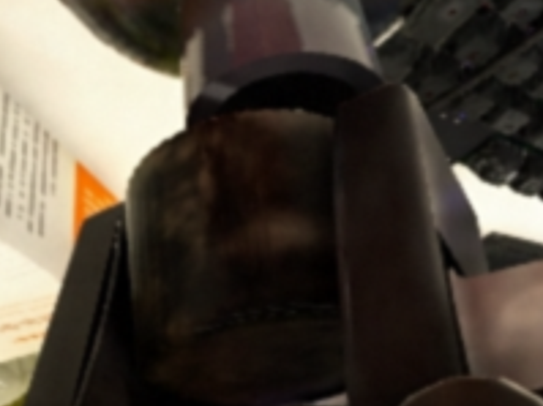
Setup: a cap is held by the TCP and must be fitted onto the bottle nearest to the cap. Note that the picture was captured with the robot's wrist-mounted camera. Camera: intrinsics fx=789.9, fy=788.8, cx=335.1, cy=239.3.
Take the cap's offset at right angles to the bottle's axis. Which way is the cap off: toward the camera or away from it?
Away from the camera, 2.6 mm.
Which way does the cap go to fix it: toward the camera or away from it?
Toward the camera, 2.6 mm.
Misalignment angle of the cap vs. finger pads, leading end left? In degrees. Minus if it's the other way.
0
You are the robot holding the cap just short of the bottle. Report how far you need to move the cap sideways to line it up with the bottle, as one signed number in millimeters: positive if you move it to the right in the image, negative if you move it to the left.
+4.6 mm
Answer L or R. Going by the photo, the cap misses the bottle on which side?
L
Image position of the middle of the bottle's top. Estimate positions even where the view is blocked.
[289, 124]
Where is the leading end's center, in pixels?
[255, 189]
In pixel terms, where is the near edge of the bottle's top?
[280, 53]
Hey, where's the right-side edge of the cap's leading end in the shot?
[380, 169]
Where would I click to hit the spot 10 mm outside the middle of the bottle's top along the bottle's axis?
[303, 203]
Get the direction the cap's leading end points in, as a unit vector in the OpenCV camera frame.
[-0.17, -0.86, 0.48]
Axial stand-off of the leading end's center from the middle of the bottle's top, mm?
5.9 mm
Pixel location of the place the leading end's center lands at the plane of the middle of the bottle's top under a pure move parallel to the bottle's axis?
[249, 144]
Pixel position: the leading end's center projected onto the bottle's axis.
[297, 169]
